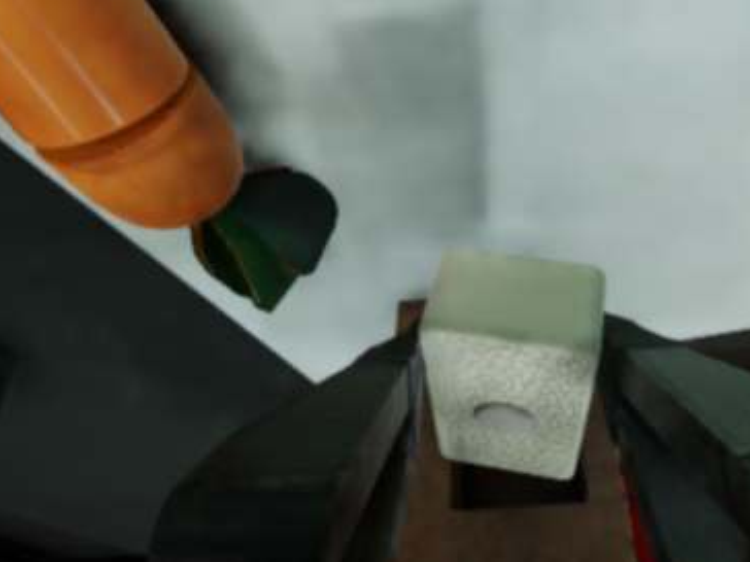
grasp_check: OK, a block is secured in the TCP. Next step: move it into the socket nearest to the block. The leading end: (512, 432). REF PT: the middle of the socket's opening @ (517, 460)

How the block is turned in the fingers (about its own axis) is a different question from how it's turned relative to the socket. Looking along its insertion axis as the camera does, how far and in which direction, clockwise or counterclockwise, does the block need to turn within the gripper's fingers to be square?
It needs to turn 13° counterclockwise in the fingers.
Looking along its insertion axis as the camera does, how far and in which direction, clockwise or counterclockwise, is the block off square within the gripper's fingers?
It's 13° clockwise off square in the fingers.
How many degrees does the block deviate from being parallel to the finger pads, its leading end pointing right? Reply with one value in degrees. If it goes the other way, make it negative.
2
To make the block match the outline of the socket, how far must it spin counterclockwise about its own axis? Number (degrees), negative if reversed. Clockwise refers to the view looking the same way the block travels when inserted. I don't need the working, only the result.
13
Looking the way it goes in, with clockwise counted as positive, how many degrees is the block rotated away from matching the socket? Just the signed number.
+13
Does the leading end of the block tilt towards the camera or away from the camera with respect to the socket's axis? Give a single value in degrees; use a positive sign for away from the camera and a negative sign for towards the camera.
-2
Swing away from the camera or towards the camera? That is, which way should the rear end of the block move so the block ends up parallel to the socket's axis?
towards
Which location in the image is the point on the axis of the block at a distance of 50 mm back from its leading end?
(509, 346)
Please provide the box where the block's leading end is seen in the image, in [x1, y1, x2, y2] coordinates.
[443, 387, 577, 482]
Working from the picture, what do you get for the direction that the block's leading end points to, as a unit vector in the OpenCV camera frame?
[0.02, 0.70, 0.72]
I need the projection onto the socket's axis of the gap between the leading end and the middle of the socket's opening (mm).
25.1 mm
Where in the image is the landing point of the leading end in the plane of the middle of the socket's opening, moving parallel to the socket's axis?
(517, 459)
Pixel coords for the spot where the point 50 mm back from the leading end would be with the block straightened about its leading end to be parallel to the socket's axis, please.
(497, 356)
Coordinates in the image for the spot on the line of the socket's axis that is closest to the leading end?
(511, 433)
